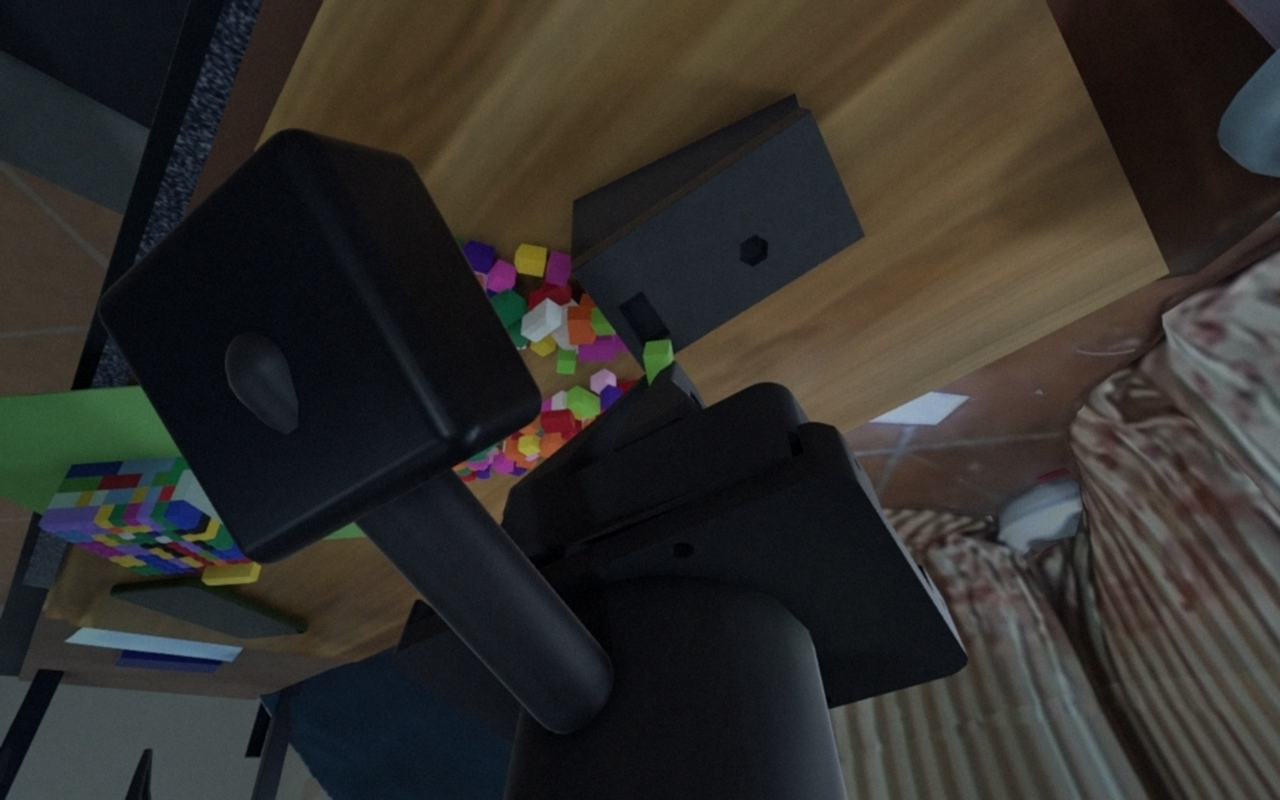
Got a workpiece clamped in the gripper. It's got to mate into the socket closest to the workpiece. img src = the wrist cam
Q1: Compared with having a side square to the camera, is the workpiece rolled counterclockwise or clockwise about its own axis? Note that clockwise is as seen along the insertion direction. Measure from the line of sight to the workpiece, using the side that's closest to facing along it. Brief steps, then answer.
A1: Across its leading end, its midline runs from (650, 363) to (674, 361)
Square to the camera, that would run from (650, 360) to (674, 364)
So it's rolled about 17° counterclockwise
Answer: Counterclockwise

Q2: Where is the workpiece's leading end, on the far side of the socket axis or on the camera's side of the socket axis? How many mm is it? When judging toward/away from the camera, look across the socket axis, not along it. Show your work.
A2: Leading end at (662, 362), socket at (643, 321)
Gap along the axis ≈ 13.5 mm
Pushed straight in, it lands at (656, 345)
Its miss has a component of 26.9 px away from the camera
Scale that way ≈ 2.63 px/mm
Offset = 26.9 / 2.63 = 10.2 mm
Answer: Far side, 10.2 mm

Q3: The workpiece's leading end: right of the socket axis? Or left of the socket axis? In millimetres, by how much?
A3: Right, 2.0 mm

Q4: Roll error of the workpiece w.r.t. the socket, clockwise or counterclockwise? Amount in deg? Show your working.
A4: Across its leading end, its midline runs from (650, 363) to (674, 361)
Matched to the socket, that would run from (652, 367) to (672, 357)
So it's rolled about 22° clockwise
Answer: Clockwise, 22°

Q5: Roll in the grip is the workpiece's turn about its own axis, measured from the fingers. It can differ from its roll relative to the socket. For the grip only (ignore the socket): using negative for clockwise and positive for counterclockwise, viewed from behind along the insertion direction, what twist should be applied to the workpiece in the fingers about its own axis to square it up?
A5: 23°

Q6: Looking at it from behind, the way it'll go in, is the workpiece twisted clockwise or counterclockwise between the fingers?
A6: clockwise
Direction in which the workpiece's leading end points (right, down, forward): [0.11, -0.54, 0.83]
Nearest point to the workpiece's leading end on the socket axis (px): (648, 337)
